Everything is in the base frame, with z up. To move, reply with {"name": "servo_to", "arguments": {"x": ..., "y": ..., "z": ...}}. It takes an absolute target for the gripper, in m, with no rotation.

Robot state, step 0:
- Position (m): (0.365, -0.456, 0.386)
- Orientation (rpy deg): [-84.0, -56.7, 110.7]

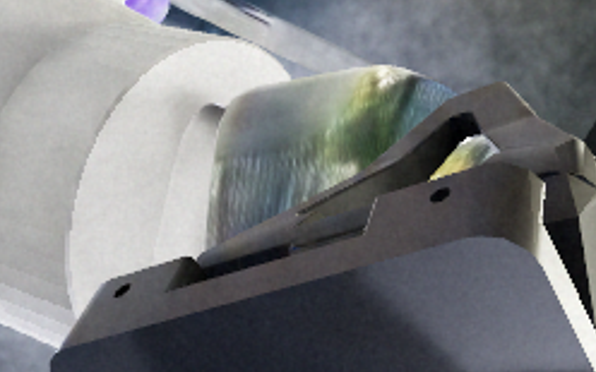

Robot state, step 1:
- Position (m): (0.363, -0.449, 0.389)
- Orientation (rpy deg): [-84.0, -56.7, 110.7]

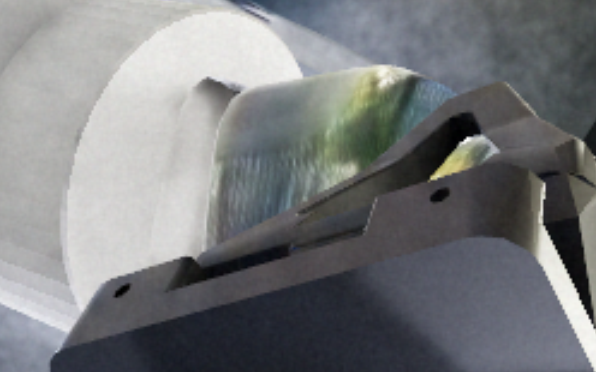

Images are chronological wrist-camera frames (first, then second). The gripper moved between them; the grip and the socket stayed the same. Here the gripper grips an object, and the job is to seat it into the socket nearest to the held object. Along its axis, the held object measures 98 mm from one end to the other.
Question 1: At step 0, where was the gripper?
(0.365, -0.456, 0.386)

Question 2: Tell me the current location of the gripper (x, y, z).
(0.363, -0.449, 0.389)
